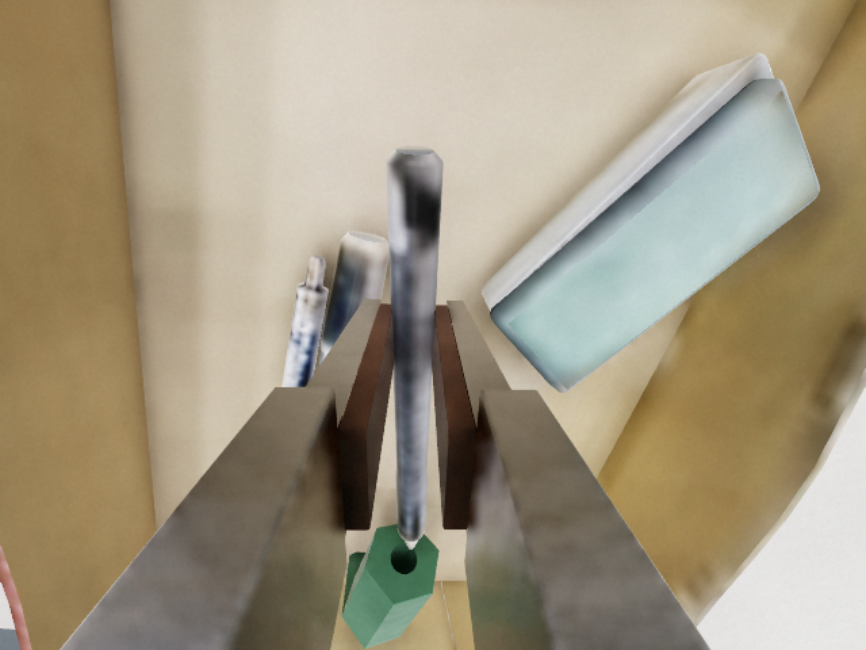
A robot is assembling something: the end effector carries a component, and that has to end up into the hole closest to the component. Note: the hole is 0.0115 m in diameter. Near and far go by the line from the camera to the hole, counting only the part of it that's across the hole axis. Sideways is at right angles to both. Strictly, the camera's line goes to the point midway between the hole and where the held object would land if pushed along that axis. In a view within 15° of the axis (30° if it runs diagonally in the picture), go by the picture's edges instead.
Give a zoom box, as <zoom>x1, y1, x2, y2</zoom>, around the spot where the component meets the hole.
<zoom>340, 480, 480, 620</zoom>
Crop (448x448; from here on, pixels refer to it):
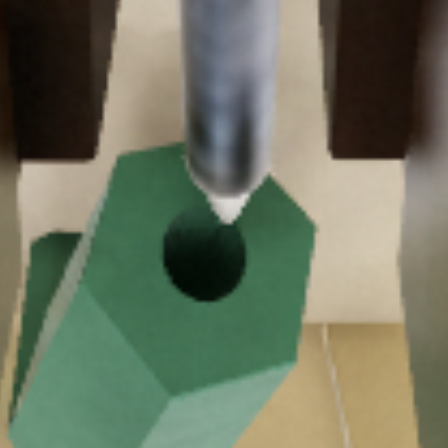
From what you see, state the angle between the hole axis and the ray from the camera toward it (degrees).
26.8
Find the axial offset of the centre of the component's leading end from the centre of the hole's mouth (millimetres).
1
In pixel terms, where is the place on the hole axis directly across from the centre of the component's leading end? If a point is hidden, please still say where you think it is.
[206, 249]
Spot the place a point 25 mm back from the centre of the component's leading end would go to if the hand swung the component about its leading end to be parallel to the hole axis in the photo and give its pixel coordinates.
[283, 126]
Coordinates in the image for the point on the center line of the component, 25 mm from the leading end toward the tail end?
[228, 135]
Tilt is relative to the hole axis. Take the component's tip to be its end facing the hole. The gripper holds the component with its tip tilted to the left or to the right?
The tip is tilted to the right.
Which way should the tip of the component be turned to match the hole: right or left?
Left
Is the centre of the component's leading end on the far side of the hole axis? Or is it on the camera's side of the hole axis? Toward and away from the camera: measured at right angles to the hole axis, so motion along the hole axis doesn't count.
Far side
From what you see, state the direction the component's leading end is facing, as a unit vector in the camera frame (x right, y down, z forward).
[-0.04, 0.79, 0.61]
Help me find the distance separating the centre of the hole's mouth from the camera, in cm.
18.4 cm
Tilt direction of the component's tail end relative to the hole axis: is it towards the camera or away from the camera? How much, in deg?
11.0° towards
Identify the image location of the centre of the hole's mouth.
[204, 252]
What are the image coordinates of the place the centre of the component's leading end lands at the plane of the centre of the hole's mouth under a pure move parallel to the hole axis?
[226, 223]
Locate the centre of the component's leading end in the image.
[228, 219]
